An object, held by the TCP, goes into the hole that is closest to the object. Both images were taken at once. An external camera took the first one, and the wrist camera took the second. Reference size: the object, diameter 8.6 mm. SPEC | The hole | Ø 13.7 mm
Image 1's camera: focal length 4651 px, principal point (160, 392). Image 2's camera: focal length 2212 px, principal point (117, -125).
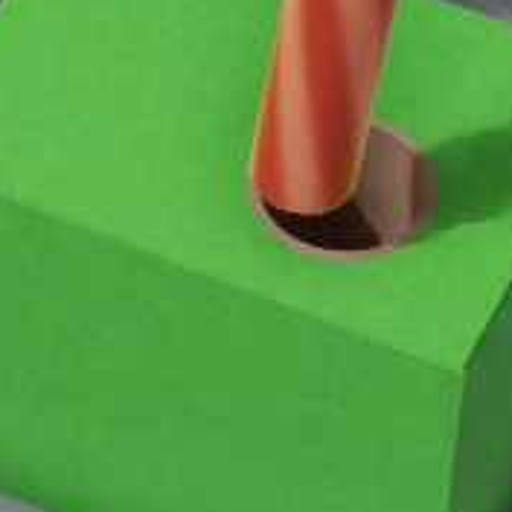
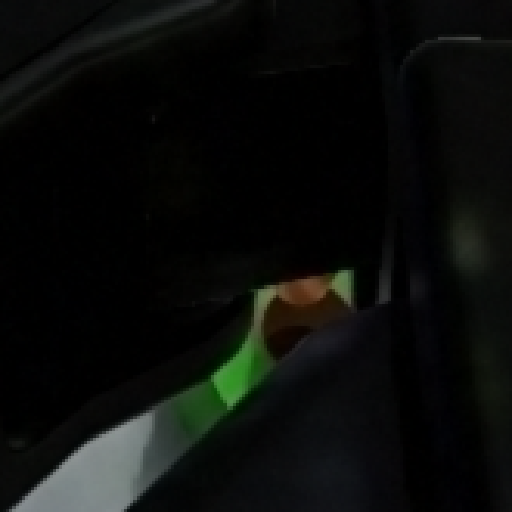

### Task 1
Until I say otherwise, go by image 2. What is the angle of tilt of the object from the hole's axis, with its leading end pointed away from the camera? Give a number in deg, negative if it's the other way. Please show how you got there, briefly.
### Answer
If it were straight, the object would be seen about 20° from end-on
It's seen about 12° from end-on
Its back end leans 20 - 12 = 8° toward the camera, so its leading end points away from the camera
Answer: 8
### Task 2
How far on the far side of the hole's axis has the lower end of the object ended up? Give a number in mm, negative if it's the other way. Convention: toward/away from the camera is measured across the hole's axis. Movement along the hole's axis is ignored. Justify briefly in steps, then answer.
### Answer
Image 2: leading end at (300, 275), hole at (309, 328)
Image 1: leading end at (301, 179), hole at (342, 185)
Let g be the gap along the axis, d the offset away from image 2's camera, and s the offset to the right in image 2
s ≈ -2.8 mm
In image 2 it looks 7.0 mm out along the axis: 0.33 g + 0.94 d + 0.01 s = 7.0
In image 1 it looks 0.2 mm out along the axis: 0.64 g - 0.36 d + 0.68 s = 0.2
Solving: g = 6.3 mm, d = 5.3 mm
Answer: 5.3
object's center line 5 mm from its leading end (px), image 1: (311, 133)
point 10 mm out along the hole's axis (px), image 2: (314, 305)
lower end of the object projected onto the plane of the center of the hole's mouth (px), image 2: (297, 290)
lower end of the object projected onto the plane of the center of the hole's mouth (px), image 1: (297, 228)
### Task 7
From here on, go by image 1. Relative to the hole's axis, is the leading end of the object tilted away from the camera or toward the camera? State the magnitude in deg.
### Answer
8° toward
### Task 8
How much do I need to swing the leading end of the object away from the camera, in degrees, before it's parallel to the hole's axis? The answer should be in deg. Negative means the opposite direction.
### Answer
8
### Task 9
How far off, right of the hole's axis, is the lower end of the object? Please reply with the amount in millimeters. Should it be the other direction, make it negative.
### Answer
-3.4
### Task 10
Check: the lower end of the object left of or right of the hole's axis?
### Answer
left
